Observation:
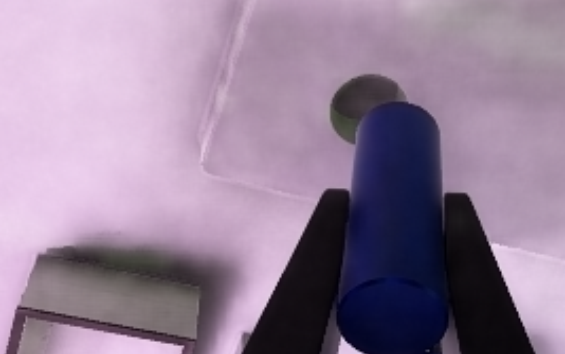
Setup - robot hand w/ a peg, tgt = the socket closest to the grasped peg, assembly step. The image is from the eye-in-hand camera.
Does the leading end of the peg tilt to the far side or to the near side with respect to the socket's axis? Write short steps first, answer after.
Leading end at (398, 136)
30 mm back along its center line: (395, 236)
If it were straight, that would be at (427, 219)
The difference has a component of 8.7 px to the far side
At about 5.23 px/mm, that's 8.7 / 5.23 = 1.7 mm
Its tail end leans asin(1.7 / 30) = 3° that way, so its leading end points to the near side
Answer: Near side
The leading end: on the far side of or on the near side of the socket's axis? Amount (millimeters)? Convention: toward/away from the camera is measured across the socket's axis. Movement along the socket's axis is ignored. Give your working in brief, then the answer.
Leading end at (398, 136), socket at (369, 111)
Gap along the axis ≈ 21.4 mm
Pushed straight in, it lands at (382, 92)
Its miss has a component of 13.9 px to the near side
Scale that way ≈ 4.24 px/mm
Offset = 13.9 / 4.24 = 3.3 mm
Answer: Near side, 3.3 mm
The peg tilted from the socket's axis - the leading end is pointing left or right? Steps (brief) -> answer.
Leading end at (398, 136)
30 mm back along its center line: (395, 236)
If it were straight, that would be at (427, 219)
The difference has a component of 36.2 px left
At about 6.24 px/mm, that's 36.2 / 6.24 = 5.8 mm
Its tail end leans asin(5.8 / 30) = 11° that way, so its leading end points right
Answer: Right
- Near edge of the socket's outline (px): (358, 76)
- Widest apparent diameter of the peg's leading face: 84 px
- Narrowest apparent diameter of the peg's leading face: 71 px
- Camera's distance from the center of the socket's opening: 18.5 cm
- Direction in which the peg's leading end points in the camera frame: [0.02, -0.52, 0.85]
